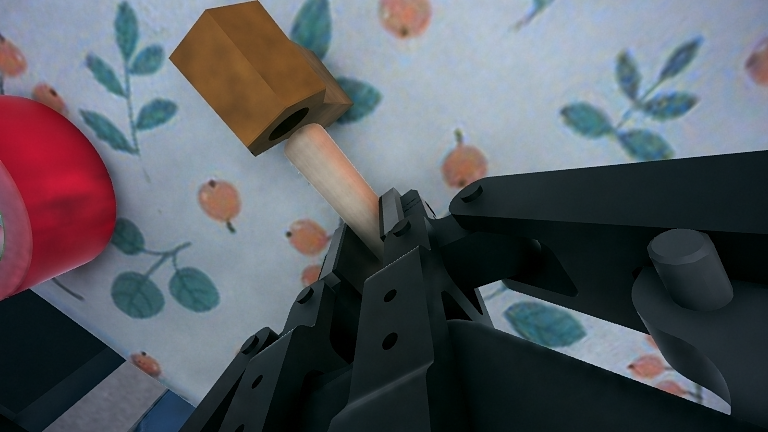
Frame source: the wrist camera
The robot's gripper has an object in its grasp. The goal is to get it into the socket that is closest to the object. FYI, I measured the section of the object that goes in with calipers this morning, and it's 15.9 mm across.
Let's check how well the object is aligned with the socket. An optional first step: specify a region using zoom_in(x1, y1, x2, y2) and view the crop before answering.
zoom_in(220, 100, 420, 300)
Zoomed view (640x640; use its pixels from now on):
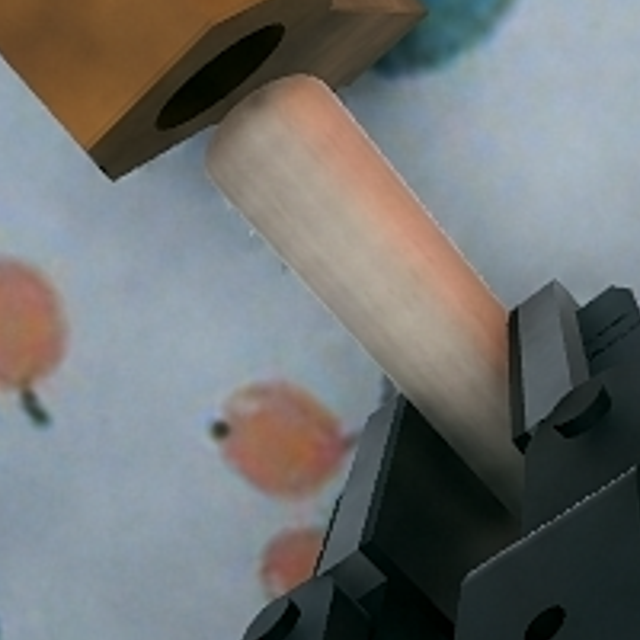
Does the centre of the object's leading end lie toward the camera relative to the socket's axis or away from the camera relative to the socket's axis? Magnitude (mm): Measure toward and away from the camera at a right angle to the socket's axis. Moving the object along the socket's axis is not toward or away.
Away, 1.7 mm
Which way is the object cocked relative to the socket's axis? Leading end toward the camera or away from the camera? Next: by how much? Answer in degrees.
Toward, 7 degrees
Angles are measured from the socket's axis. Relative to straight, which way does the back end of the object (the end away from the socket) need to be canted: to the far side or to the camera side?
Camera side
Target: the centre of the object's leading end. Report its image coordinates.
[241, 102]
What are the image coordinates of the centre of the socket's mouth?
[221, 77]
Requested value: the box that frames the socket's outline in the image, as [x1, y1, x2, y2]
[154, 23, 285, 130]
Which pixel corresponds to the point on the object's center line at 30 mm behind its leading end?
[425, 316]
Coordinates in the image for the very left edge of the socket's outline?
[157, 129]
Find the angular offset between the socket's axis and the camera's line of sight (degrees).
78 degrees
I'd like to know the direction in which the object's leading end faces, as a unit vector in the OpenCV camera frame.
[-0.61, -0.73, -0.30]
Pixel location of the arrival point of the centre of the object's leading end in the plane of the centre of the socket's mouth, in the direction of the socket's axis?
[223, 80]
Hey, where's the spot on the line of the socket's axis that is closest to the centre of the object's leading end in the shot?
[239, 99]
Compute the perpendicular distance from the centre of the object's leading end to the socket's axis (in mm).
1.7 mm
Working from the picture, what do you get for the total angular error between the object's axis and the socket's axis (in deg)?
7 degrees
